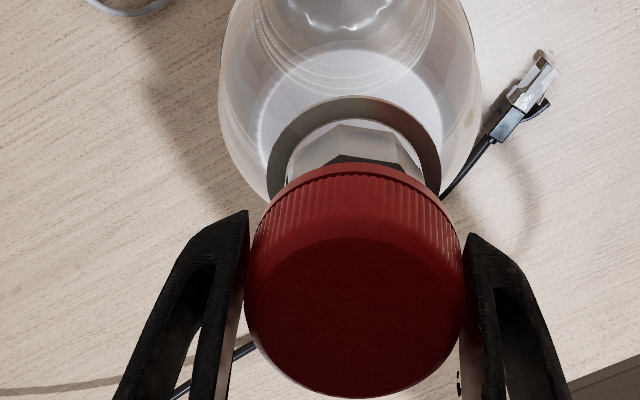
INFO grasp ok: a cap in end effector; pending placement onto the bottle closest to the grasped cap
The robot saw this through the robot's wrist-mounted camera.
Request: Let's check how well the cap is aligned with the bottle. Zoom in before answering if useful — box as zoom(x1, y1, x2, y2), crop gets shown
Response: zoom(200, 70, 520, 390)
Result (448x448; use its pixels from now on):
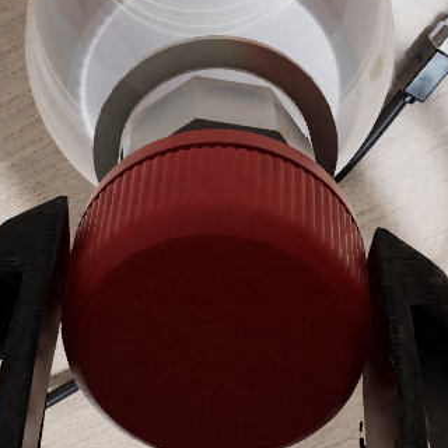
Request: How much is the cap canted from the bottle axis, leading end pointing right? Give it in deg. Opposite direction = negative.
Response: 3
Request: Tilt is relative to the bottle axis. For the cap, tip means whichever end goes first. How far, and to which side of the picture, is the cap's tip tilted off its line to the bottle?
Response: 3° to the right
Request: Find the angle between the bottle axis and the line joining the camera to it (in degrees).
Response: 29 degrees
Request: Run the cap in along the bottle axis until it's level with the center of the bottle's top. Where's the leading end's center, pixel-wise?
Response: (214, 187)
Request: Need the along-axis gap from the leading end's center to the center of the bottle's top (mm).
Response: 15.9 mm
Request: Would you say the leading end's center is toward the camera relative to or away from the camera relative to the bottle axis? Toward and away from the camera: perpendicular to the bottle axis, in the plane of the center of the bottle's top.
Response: Toward
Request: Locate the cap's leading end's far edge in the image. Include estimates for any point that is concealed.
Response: (224, 371)
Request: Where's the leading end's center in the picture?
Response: (218, 257)
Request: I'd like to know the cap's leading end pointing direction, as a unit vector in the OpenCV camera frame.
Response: [0.07, -0.47, 0.88]
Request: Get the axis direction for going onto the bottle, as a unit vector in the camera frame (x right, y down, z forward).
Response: [0.01, -0.47, 0.89]
